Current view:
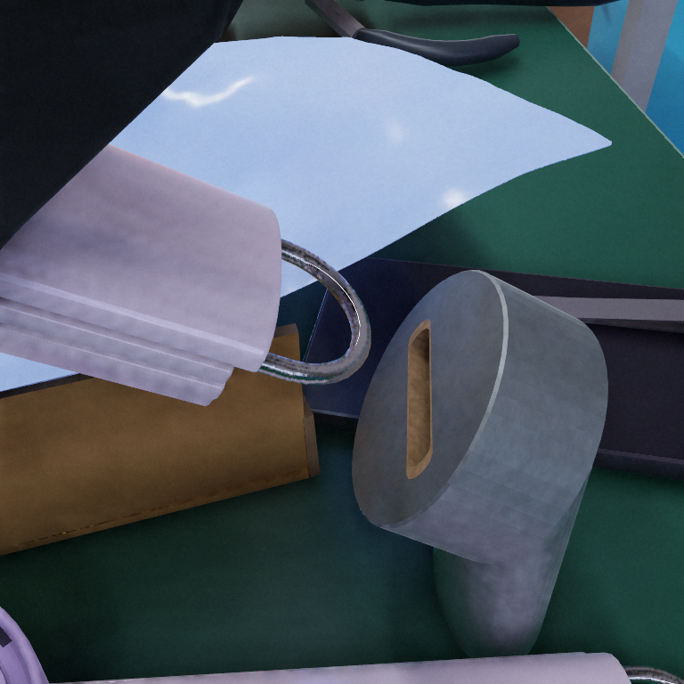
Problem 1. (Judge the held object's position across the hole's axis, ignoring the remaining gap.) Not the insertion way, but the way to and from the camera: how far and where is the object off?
12.1 mm too close to the camera

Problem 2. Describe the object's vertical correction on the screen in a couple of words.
Move it down

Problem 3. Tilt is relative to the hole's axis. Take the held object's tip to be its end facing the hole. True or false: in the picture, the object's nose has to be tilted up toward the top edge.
False

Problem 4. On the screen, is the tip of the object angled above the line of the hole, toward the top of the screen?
Yes

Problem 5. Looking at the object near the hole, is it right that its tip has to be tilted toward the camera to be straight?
Yes

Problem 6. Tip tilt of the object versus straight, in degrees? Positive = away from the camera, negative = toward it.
+7°

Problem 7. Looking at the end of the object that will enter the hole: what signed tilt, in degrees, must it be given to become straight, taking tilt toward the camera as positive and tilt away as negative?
7°
